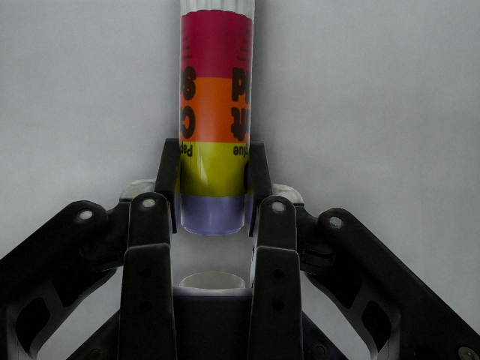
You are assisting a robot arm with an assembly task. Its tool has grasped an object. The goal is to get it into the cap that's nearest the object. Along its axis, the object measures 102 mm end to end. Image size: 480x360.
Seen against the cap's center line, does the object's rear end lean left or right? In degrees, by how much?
right, 1°
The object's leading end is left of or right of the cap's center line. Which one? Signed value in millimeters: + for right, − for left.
-0.1
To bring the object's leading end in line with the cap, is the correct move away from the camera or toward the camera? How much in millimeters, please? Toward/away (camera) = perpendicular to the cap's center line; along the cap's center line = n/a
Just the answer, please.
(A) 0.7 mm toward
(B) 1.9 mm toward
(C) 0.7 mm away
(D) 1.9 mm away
D
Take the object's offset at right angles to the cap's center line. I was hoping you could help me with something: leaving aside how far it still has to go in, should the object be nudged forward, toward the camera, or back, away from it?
back
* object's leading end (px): (212, 228)
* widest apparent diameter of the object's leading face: 57 px
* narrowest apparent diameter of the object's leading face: 15 px
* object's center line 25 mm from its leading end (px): (213, 170)
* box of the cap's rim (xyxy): [181, 272, 243, 297]
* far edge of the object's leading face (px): (212, 221)
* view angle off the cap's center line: 67°
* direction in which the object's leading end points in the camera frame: [-0.03, 0.99, 0.12]
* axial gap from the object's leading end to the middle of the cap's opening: 25.6 mm
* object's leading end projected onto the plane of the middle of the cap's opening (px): (212, 285)
